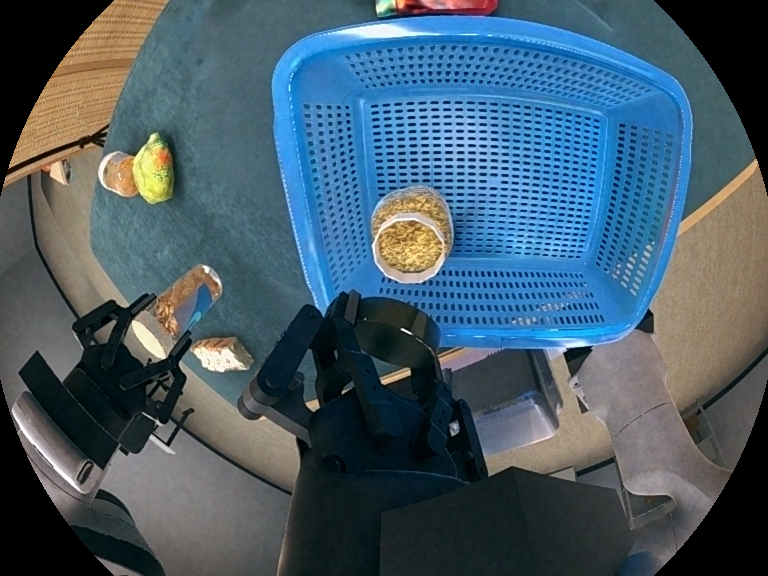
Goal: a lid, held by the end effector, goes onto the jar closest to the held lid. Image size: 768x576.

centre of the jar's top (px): (408, 252)
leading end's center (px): (396, 324)
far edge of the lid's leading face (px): (395, 343)
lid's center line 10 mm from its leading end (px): (391, 337)
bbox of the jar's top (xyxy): [372, 218, 444, 283]
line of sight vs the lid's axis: 63 degrees
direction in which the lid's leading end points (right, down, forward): [0.35, -0.76, 0.54]
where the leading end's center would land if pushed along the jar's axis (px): (404, 285)
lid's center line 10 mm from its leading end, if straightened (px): (394, 334)
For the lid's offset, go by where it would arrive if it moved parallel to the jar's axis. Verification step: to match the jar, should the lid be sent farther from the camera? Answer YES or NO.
NO
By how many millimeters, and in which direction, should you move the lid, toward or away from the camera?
30.4 mm toward the camera
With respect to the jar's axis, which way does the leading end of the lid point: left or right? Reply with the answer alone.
right
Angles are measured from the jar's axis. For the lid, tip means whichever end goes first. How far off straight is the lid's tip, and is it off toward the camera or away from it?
22°, toward the camera
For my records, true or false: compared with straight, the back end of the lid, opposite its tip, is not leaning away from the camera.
False
